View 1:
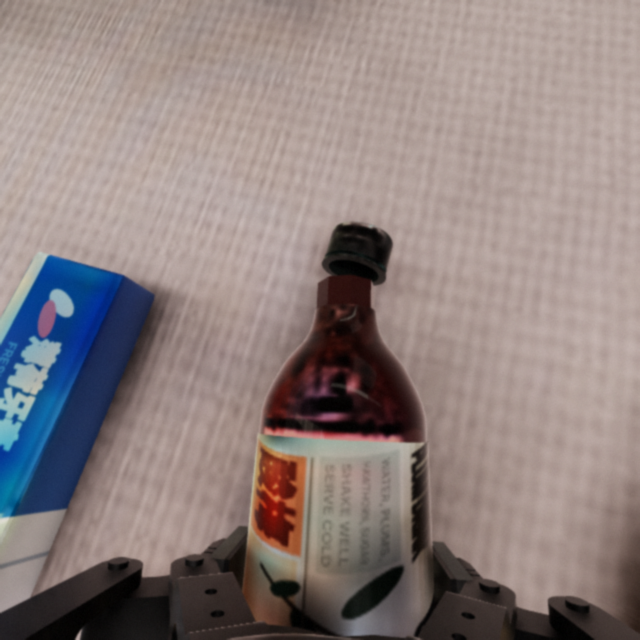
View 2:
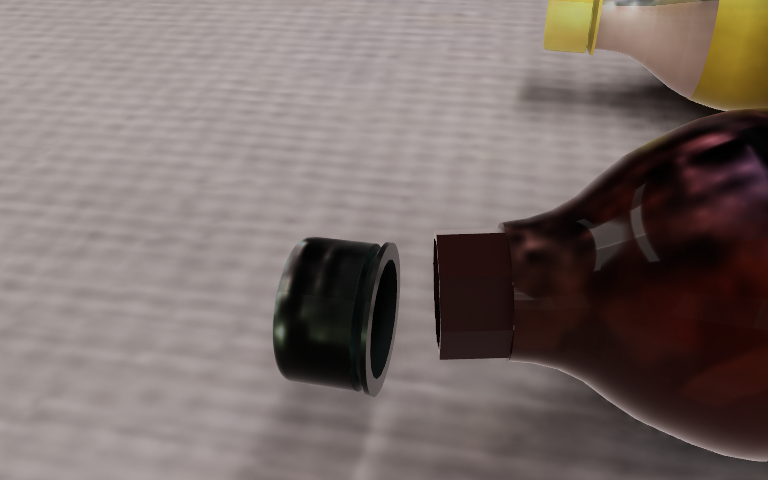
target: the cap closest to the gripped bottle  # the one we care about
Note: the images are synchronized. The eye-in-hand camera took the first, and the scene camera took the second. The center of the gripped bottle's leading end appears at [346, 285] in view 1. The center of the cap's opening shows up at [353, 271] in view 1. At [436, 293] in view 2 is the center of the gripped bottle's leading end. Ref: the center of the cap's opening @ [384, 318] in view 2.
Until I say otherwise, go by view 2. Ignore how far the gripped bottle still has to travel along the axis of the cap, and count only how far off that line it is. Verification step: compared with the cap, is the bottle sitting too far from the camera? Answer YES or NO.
NO
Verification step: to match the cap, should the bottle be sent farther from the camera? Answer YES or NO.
YES
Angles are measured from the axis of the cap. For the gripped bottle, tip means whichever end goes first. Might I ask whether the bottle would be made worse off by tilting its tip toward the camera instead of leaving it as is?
Yes
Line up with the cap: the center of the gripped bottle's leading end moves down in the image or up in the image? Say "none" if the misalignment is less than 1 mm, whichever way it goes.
Down
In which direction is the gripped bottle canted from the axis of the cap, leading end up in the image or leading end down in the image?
Down
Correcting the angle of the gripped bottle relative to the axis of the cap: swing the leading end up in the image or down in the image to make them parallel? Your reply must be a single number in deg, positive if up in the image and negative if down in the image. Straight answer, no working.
9
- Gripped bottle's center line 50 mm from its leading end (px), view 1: [342, 407]
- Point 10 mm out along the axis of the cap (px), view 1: [347, 292]
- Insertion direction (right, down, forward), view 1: [0.27, -0.93, 0.24]
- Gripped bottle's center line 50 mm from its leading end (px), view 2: [714, 283]
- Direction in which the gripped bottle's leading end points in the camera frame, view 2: [-1.00, 0.04, 0.03]
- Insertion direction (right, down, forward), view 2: [-0.97, -0.10, 0.20]
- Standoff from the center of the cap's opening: 10.1 mm
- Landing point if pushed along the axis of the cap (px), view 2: [381, 286]
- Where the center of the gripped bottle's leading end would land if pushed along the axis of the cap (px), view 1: [352, 263]
